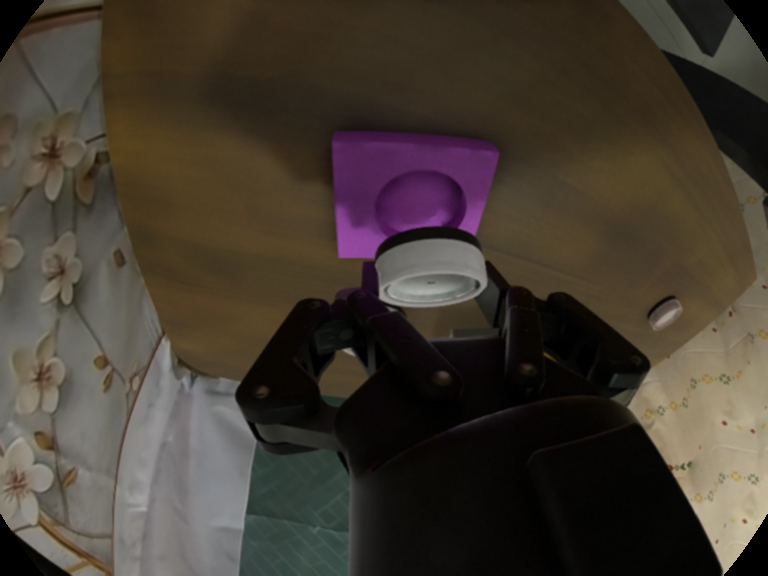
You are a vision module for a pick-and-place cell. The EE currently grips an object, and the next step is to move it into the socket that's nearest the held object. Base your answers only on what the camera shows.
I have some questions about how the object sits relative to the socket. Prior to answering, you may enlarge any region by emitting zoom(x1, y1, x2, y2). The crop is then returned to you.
zoom(300, 150, 520, 370)
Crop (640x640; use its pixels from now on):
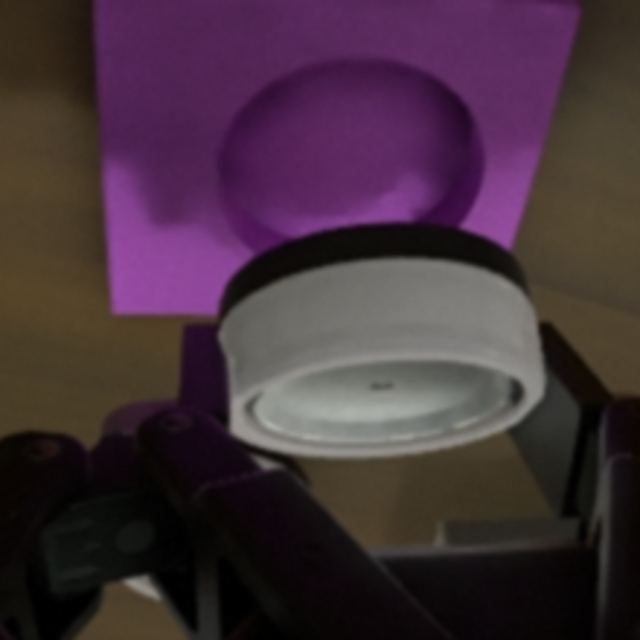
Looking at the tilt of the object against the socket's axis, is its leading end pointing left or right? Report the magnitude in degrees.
right, 5 degrees
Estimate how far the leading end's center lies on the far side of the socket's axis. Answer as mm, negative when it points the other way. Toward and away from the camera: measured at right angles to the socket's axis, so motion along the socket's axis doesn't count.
-1
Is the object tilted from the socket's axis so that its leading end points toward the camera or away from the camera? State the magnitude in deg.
toward, 21 degrees
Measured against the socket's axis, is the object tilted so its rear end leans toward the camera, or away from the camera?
away
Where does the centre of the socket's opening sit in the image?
[351, 177]
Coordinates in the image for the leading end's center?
[373, 298]
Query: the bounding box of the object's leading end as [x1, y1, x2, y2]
[218, 218, 525, 356]
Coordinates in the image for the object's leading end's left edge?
[223, 315]
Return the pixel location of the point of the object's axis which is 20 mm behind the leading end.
[382, 398]
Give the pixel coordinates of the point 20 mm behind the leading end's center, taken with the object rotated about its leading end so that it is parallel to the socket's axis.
[388, 377]
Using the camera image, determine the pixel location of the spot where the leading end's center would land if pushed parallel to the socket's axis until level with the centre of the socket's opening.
[348, 174]
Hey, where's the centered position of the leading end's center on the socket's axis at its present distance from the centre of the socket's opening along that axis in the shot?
[376, 301]
